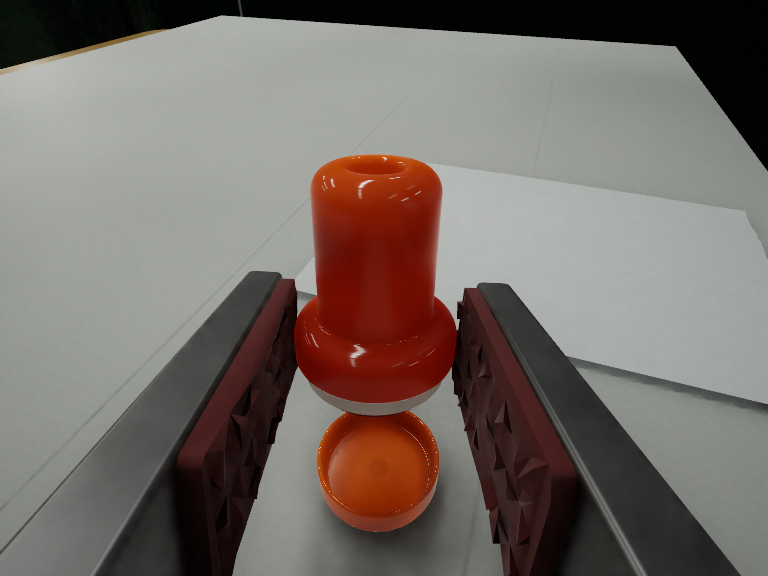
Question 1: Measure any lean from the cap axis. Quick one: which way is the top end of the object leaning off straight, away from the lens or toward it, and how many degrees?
Away from the lens, 10.0°

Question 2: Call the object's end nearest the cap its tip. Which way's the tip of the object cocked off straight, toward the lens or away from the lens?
Toward

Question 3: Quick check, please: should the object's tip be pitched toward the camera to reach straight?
No
